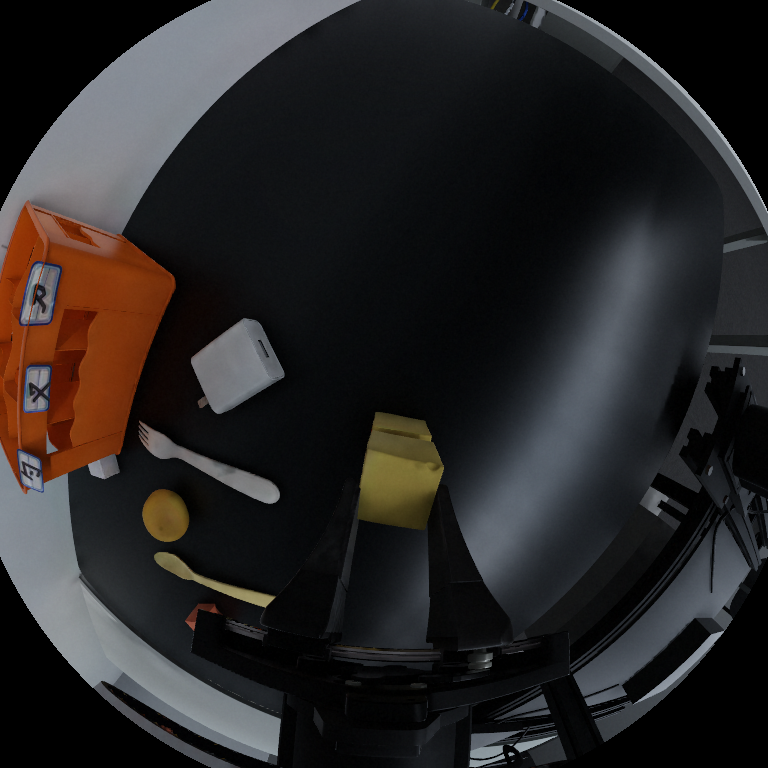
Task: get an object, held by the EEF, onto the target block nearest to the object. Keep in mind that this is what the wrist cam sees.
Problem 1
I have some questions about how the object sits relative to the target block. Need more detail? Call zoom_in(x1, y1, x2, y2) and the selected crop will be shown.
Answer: zoom_in(330, 390, 470, 530)
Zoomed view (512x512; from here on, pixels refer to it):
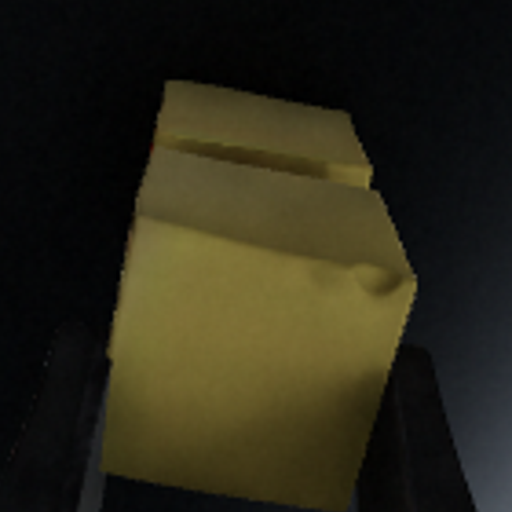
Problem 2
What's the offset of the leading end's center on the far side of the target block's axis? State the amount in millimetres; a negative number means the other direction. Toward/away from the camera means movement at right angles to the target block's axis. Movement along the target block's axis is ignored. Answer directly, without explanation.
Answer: +0.3
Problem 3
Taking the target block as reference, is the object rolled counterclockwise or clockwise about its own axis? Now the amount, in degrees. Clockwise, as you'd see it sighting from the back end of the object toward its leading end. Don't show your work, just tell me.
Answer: 0°
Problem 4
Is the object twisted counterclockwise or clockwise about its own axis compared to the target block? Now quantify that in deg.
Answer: 0°
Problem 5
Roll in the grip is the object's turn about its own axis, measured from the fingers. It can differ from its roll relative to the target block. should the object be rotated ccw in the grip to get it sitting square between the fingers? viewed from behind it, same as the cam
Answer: yes
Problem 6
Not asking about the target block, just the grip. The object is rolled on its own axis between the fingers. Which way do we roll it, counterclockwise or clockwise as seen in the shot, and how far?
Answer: Counterclockwise, 7°
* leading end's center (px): [243, 276]
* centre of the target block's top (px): [243, 254]
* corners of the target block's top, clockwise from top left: [154, 129], [375, 171], [325, 368], [116, 330]
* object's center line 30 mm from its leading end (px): [245, 366]
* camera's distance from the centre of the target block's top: 16.6 cm
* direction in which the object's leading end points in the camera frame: [0.04, -0.10, 0.99]
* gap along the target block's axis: 8.1 mm
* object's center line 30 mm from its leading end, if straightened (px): [244, 367]
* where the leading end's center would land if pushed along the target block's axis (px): [243, 256]
